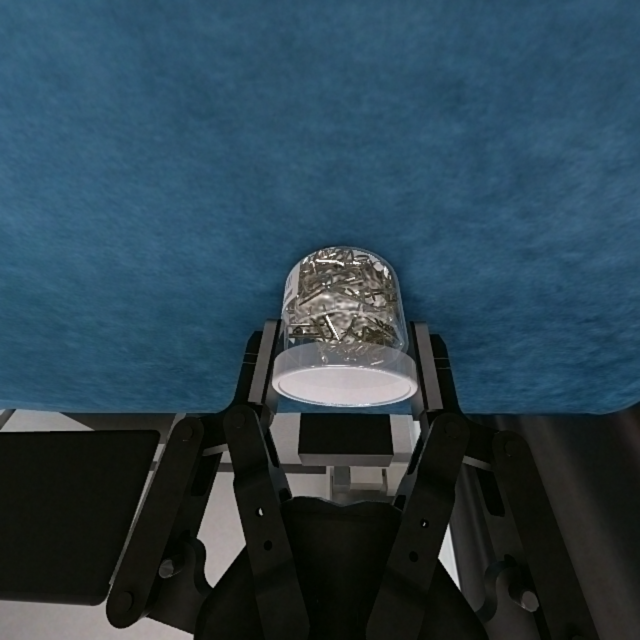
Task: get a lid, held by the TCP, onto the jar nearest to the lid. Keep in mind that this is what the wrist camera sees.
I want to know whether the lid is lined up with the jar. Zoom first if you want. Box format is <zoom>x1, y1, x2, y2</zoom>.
<zoom>250, 260, 450, 460</zoom>
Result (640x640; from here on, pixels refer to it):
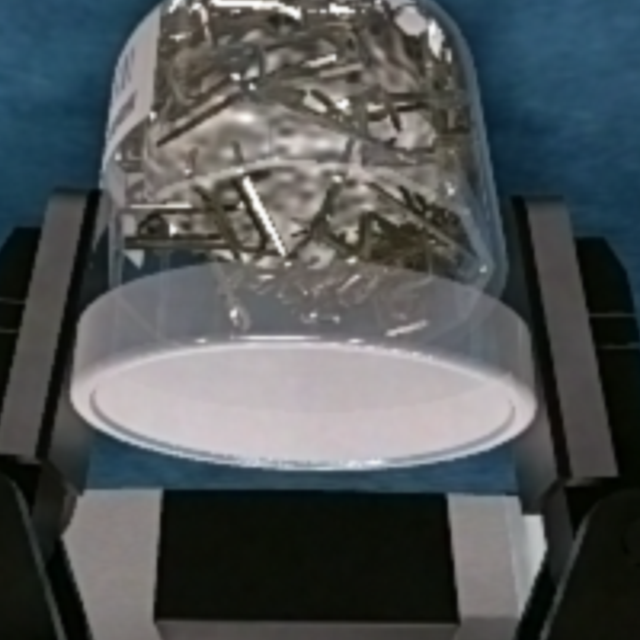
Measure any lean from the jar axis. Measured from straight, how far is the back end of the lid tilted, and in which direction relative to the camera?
10°, away from the camera
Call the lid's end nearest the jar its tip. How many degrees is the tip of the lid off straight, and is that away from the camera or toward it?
10°, toward the camera
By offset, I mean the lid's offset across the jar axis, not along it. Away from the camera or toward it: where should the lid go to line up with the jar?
Toward it
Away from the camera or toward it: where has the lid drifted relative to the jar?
Away from it
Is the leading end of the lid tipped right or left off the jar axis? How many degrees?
Right, 2°
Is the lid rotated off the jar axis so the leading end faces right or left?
Right
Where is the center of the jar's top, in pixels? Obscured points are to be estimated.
(296, 280)
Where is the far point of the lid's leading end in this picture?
(301, 411)
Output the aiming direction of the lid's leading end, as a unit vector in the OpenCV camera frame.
[0.05, -0.88, 0.47]
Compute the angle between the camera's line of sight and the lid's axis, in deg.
71°
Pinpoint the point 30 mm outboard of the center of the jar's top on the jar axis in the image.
(299, 501)
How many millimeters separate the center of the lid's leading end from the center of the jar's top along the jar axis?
8.8 mm
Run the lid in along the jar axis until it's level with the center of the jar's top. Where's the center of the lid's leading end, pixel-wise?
(299, 291)
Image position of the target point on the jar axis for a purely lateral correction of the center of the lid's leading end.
(297, 339)
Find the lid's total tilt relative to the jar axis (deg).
10°
